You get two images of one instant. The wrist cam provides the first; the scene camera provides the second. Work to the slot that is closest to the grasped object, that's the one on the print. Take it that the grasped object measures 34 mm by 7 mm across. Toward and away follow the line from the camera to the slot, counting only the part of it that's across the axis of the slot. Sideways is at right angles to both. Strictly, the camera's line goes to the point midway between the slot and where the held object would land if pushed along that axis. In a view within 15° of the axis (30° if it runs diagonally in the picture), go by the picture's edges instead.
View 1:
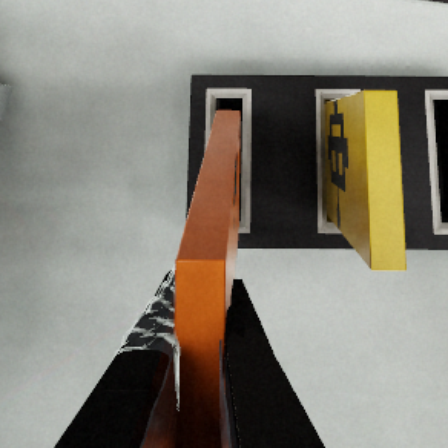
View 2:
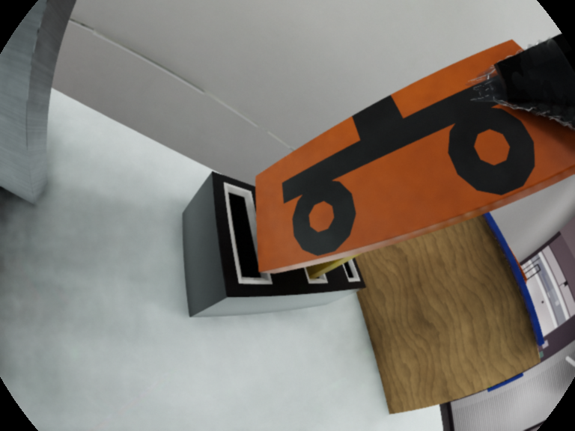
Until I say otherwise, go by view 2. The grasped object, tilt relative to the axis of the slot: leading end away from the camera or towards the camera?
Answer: away

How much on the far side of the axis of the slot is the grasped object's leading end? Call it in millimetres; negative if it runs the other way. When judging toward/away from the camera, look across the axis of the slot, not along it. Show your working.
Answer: Leading end at (263, 222), slot at (245, 229)
Gap along the axis ≈ 9.6 mm
Pushed straight in, it lands at (247, 236)
Its miss has a component of 2.6 px towards the camera
Scale that way ≈ 1.84 px/mm
Offset = 2.6 / 1.84 = 1.4 mm
Final answer: -1.4

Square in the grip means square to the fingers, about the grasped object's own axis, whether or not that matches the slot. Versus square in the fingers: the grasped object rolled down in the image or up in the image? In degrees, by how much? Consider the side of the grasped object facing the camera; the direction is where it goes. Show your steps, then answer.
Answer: Across its leading end, its midline runs from (262, 178) to (266, 273)
Square in the fingers, that would run from (261, 178) to (267, 273)
So it's rolled about 1° up in the image
Final answer: up, 1°
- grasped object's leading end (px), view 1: (227, 169)
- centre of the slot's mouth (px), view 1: (227, 158)
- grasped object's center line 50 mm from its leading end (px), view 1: (216, 248)
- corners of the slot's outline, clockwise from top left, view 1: (212, 94), (246, 94), (244, 226), (208, 225)
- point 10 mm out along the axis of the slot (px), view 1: (226, 160)
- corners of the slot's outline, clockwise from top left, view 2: (227, 186), (248, 193), (267, 279), (242, 278)
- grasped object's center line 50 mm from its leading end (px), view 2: (412, 156)
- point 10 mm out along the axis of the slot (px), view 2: (262, 215)
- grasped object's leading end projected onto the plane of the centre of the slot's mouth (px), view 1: (228, 167)

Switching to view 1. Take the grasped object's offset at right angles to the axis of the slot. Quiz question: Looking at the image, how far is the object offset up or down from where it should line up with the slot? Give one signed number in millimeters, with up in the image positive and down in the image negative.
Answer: -2.6 mm

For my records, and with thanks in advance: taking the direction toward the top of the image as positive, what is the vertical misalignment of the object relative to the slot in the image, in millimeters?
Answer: -2.6 mm
